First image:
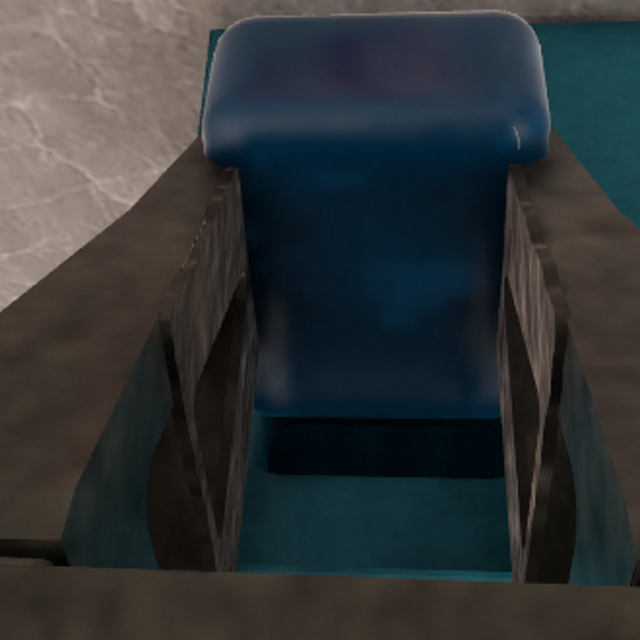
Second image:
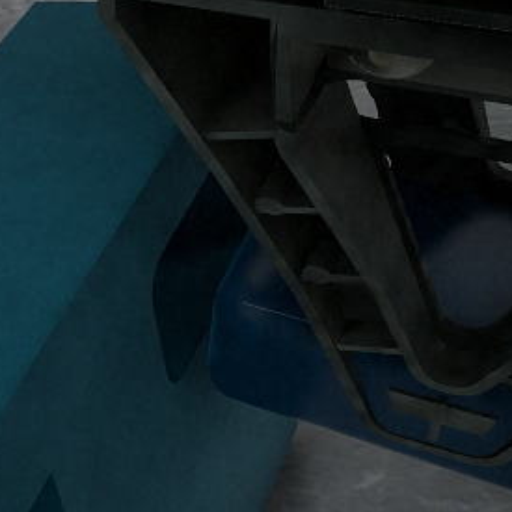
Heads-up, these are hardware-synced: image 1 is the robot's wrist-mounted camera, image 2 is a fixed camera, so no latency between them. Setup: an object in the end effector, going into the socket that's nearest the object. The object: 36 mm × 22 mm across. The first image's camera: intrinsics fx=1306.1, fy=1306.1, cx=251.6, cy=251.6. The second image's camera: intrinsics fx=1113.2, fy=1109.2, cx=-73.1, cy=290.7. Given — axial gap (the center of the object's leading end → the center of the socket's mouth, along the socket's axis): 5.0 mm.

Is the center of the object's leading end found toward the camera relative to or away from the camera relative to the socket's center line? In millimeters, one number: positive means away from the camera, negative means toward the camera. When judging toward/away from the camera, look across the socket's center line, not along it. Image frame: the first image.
+1.6
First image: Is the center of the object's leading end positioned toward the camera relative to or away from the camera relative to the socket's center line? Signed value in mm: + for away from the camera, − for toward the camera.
+1.6
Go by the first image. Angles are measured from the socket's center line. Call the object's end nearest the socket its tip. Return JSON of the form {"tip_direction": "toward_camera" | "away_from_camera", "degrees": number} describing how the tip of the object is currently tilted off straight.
{"tip_direction": "toward_camera", "degrees": 11}
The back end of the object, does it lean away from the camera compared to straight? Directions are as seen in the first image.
Yes
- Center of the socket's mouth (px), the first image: [384, 397]
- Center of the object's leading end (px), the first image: [380, 367]
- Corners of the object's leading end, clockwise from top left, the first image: [259, 314], [504, 314], [514, 427], [248, 424]
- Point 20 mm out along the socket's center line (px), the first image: [382, 317]
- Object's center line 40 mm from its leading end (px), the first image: [375, 127]
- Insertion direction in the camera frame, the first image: [0.09, 0.58, 0.81]
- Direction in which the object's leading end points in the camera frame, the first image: [0.08, 0.72, 0.69]
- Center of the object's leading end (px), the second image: [243, 265]
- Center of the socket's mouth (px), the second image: [207, 254]
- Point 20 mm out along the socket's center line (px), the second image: [349, 273]
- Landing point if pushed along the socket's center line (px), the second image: [209, 260]
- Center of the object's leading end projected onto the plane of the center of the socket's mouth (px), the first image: [381, 386]
